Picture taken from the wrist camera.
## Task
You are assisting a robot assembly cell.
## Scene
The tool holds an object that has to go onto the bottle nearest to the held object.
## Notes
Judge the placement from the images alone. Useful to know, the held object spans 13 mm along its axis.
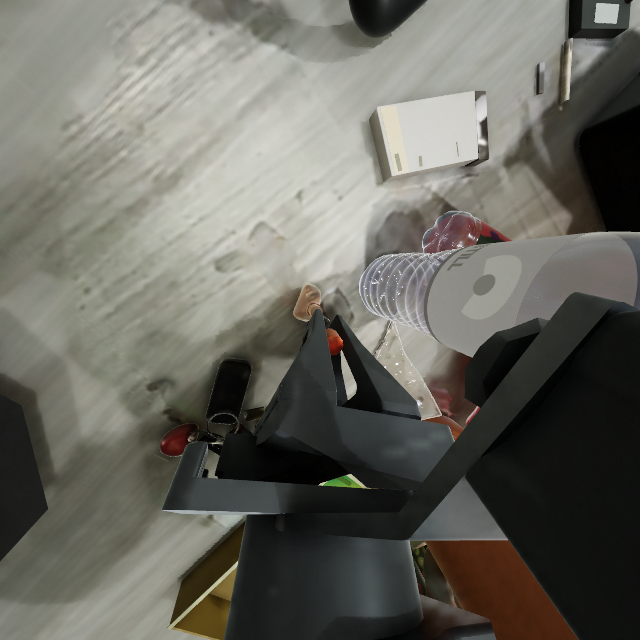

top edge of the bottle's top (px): (316, 306)
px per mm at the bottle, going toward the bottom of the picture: 1.3
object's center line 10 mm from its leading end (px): (332, 344)
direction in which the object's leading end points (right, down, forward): [-0.20, -0.30, 0.93]
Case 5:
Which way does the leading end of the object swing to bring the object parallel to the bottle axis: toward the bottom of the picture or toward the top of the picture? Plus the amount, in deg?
down, 4°
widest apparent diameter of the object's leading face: 21 px
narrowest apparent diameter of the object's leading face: 18 px
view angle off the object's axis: 26°
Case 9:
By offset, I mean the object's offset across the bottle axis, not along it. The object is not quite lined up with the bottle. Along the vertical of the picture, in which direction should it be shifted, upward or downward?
Upward
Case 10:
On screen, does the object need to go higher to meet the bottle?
Yes
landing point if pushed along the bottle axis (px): (317, 324)
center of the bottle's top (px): (316, 312)
